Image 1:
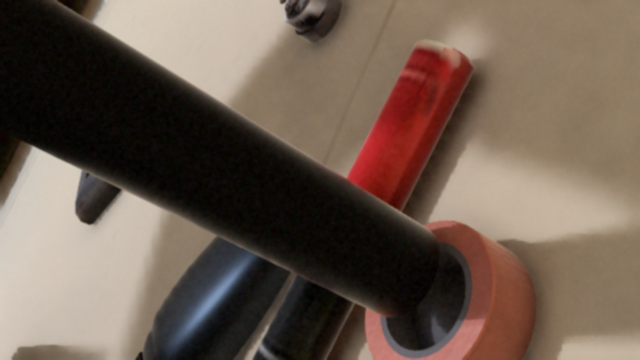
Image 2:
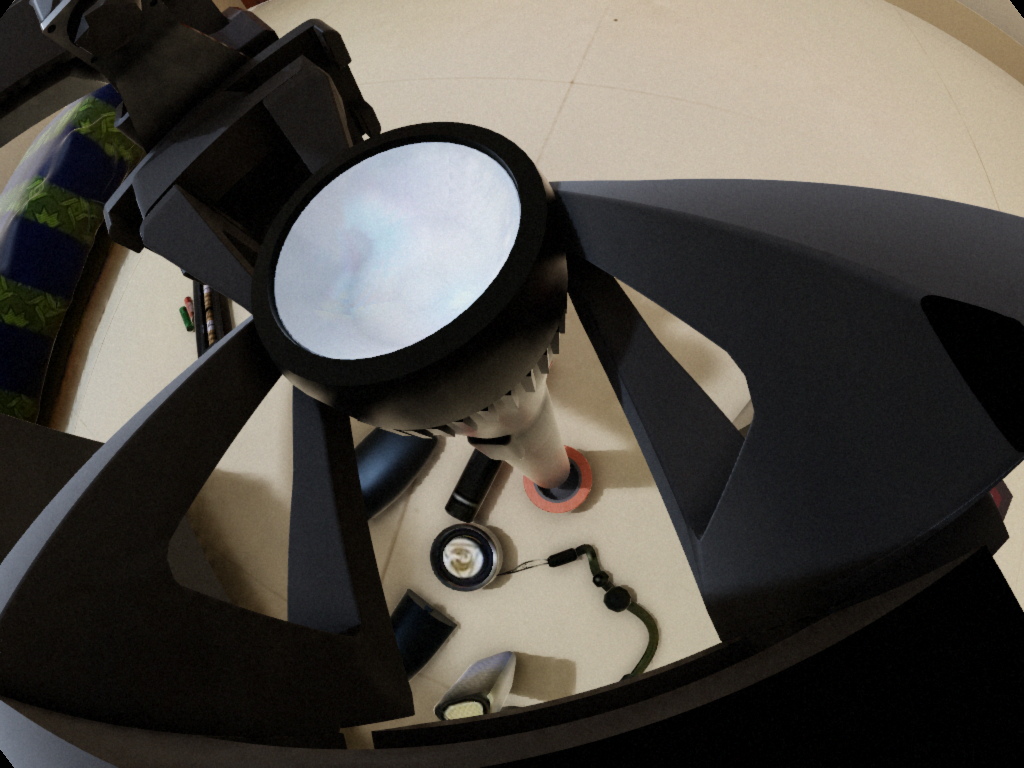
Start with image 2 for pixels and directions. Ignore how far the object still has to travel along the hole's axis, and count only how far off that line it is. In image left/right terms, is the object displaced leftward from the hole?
Yes
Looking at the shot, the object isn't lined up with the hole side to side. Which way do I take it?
Right
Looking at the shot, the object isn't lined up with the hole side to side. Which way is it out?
Left
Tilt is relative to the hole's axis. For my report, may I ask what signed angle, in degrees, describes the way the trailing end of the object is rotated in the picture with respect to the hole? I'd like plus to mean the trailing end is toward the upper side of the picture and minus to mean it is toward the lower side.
+2.0°
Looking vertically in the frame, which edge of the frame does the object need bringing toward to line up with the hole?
The bottom edge
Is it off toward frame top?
Yes
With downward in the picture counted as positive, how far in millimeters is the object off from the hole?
-7 mm
